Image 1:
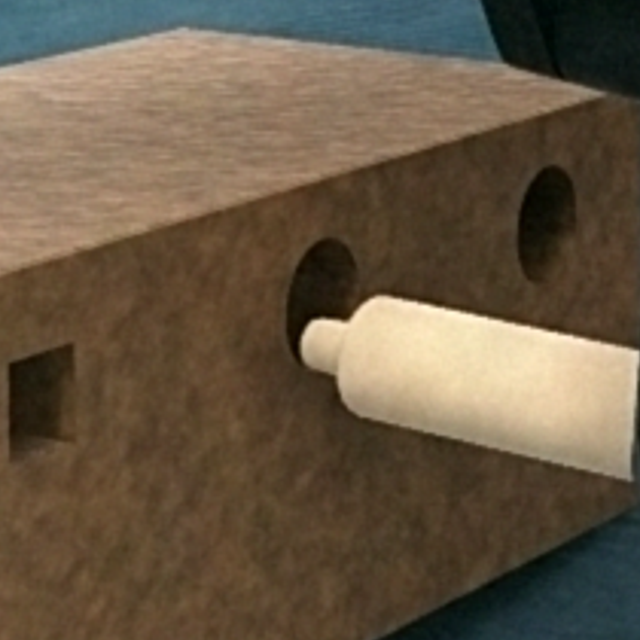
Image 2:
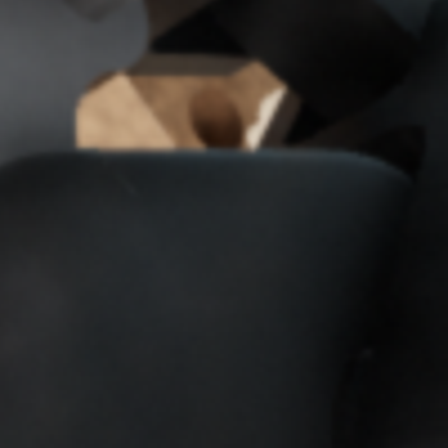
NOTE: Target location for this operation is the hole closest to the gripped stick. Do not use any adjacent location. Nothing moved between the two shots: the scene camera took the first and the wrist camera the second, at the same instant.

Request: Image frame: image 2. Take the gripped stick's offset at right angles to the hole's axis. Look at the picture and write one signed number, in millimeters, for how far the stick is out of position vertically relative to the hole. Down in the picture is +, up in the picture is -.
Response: +6 mm
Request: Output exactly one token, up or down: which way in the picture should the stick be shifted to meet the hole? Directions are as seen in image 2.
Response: up
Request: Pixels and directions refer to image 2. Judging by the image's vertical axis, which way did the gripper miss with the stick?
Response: Down
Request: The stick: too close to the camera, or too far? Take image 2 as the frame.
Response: Too far
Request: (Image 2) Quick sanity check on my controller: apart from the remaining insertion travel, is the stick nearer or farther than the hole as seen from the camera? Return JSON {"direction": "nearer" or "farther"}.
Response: {"direction": "farther"}
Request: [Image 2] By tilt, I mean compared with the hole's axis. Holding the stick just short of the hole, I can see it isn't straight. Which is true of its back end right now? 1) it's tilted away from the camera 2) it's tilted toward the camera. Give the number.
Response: 1
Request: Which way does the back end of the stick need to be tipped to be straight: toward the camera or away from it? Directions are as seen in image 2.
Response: The back end needs to be tipped toward the camera.
